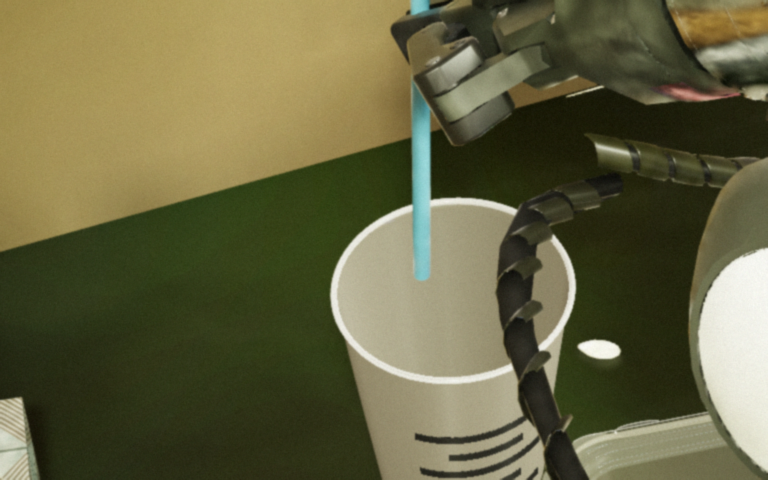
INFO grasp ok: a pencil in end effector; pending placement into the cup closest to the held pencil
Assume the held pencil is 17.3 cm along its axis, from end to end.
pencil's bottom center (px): x=421, y=275
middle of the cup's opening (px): x=452, y=286
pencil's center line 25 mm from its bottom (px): x=421, y=232
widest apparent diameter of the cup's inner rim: 233 px
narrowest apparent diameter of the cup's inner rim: 174 px
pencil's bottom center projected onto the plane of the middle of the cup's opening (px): x=425, y=319
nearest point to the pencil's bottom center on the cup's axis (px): x=449, y=242
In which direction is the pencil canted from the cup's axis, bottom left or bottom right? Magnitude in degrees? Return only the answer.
left, 3°
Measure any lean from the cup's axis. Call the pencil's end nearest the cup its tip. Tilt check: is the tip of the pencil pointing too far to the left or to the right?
left
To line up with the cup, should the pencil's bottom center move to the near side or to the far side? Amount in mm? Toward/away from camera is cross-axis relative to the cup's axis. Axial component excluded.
far side, 16.3 mm
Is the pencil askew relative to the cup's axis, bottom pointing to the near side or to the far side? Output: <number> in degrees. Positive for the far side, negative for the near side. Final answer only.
1
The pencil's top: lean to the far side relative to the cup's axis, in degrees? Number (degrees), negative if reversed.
-1
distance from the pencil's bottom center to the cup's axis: 20.2 mm
